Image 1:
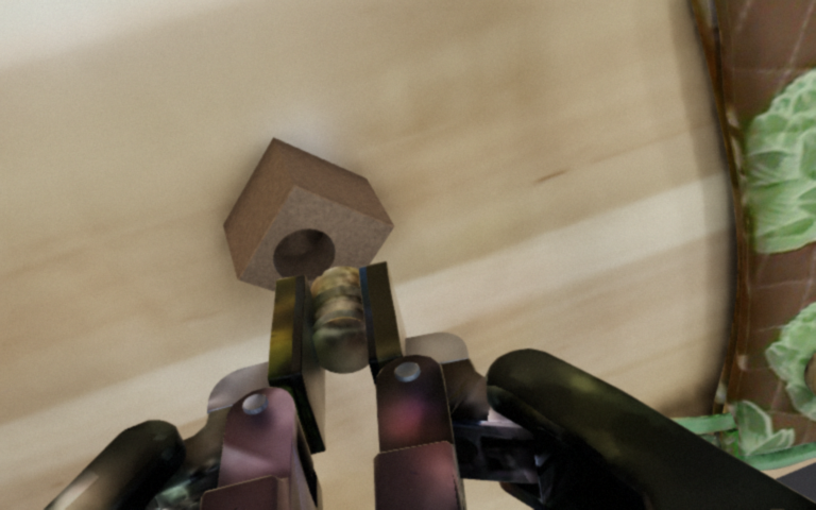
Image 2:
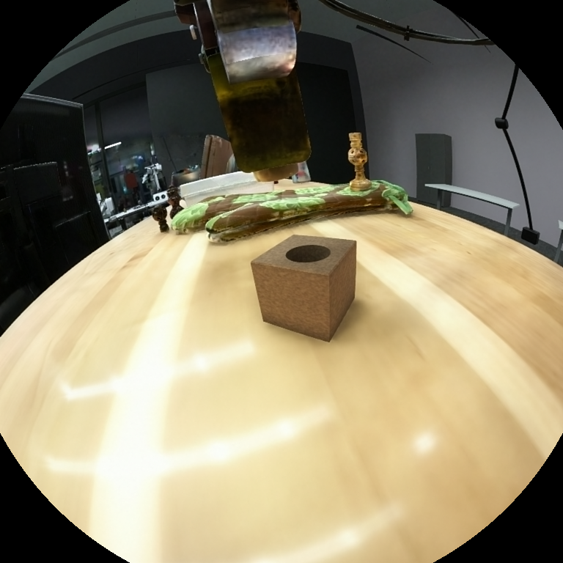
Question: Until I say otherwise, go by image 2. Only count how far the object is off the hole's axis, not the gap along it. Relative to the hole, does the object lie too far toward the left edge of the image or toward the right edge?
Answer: It lies too far toward the left edge.
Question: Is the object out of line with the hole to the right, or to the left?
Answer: left
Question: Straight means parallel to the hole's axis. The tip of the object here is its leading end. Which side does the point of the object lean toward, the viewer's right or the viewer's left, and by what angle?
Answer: The viewer's right, 4.2°
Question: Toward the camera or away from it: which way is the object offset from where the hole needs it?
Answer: Away
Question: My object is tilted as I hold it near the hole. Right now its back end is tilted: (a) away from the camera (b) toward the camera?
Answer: b
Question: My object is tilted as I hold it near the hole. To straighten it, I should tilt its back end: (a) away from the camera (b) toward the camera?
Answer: a
